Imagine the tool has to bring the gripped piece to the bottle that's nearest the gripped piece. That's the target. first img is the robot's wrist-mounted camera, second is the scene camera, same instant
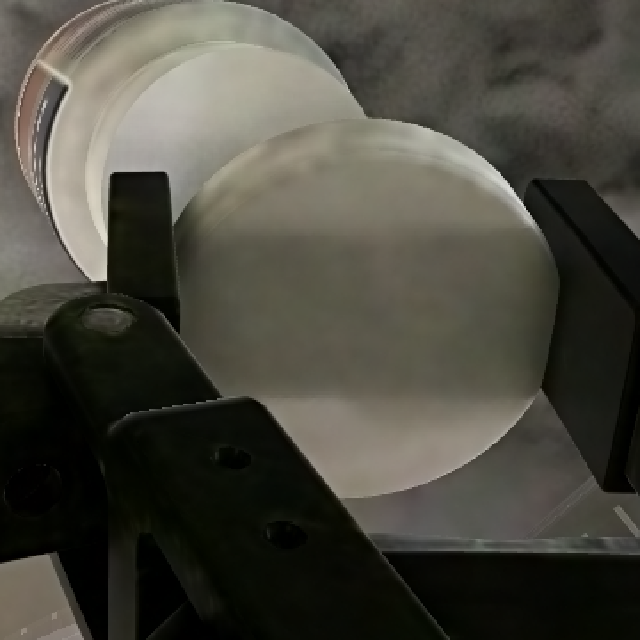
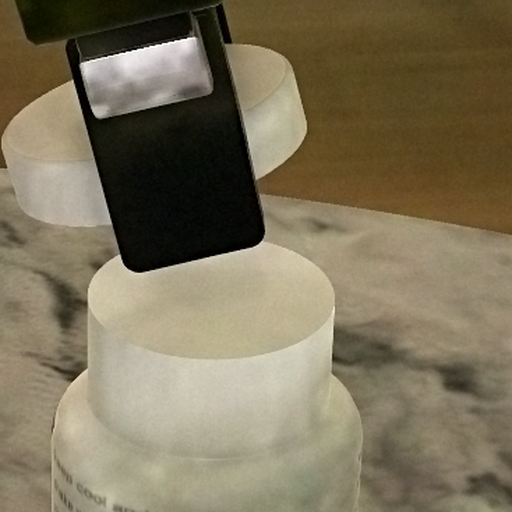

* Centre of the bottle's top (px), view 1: [243, 191]
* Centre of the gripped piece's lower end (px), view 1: [344, 294]
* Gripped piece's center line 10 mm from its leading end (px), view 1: [359, 335]
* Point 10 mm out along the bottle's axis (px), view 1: [261, 203]
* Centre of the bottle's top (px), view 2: [211, 293]
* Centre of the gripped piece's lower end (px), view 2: [163, 161]
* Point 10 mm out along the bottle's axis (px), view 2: [213, 240]
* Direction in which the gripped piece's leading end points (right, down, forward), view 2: [0.21, 0.89, 0.39]
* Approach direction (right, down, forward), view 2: [-0.07, 0.88, 0.47]
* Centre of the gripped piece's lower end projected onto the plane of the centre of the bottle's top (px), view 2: [161, 312]
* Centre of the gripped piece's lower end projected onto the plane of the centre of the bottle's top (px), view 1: [285, 249]

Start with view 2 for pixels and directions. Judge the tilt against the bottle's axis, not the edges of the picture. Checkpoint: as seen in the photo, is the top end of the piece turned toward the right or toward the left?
left

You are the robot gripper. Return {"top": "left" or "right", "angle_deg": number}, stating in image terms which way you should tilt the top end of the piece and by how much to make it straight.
{"top": "right", "angle_deg": 15.8}

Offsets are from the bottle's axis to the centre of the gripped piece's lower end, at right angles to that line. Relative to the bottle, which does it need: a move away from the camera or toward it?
away

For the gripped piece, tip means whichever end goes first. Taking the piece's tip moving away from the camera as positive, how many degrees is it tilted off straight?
-6.1°

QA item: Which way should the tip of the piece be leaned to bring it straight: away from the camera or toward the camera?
The tip should be leaned 6.1° away from the camera.

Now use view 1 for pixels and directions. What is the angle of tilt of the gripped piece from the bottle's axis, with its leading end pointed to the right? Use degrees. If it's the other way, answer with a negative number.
+6.5

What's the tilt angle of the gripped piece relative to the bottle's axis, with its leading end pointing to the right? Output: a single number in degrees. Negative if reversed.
+6.5
